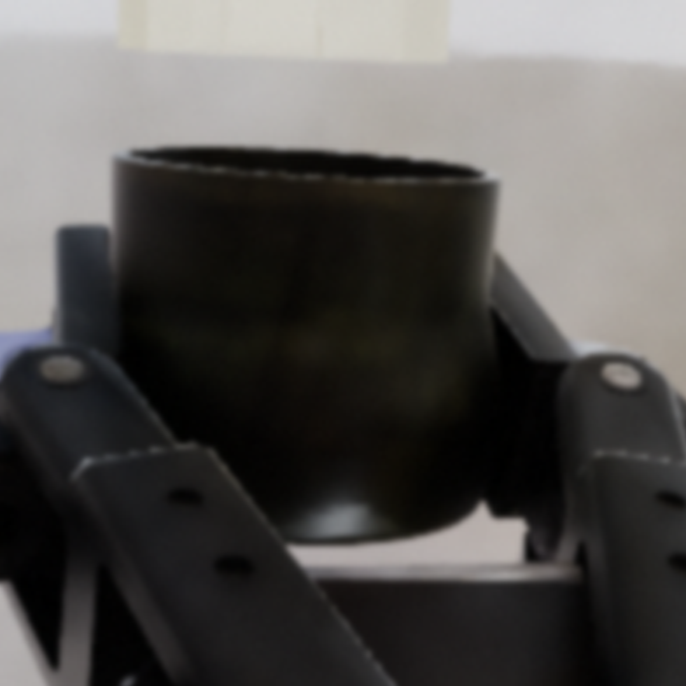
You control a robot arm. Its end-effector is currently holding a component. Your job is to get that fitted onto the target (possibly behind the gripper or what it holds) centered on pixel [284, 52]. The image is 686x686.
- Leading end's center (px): x=307, y=159
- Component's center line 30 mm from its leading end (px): x=294, y=403
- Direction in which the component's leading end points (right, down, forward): [0.01, -0.97, -0.24]
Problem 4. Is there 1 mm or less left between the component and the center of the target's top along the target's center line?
No
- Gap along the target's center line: 12.4 mm
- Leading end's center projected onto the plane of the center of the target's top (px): x=311, y=55
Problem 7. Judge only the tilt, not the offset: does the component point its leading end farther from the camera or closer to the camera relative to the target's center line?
Farther
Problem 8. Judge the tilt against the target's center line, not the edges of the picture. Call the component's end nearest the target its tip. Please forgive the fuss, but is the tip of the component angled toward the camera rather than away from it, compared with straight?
No
